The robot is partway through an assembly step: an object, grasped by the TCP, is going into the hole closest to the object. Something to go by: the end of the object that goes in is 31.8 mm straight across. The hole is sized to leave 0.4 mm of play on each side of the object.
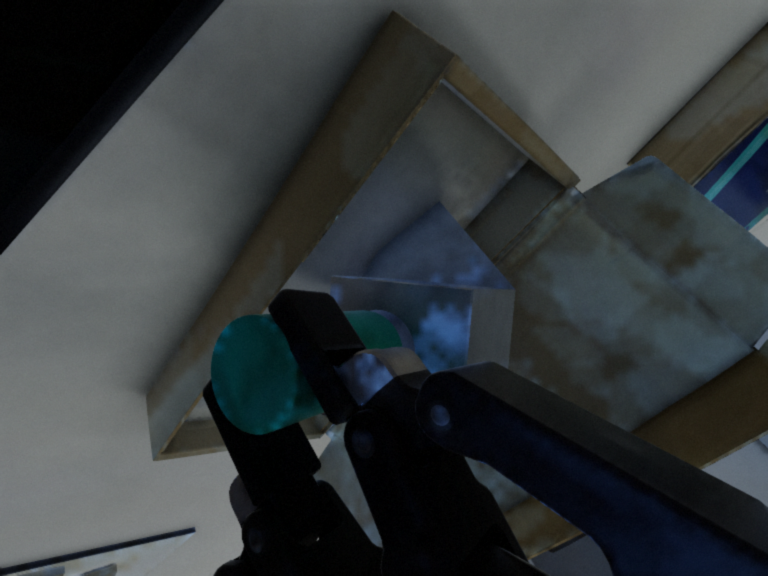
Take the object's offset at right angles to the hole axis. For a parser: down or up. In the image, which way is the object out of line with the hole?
up
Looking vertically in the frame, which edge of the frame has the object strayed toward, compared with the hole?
The top edge
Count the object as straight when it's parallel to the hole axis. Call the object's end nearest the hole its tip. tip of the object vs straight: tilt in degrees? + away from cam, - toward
+4°
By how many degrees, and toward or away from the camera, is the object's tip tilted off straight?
4 degrees, away from the camera.
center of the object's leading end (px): (366,350)
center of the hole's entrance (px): (379,349)
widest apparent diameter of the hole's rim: 82 px
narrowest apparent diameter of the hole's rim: 67 px
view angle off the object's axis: 31°
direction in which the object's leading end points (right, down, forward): [0.47, 0.02, 0.88]
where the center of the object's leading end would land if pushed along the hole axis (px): (377,348)
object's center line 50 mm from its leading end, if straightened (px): (267,371)
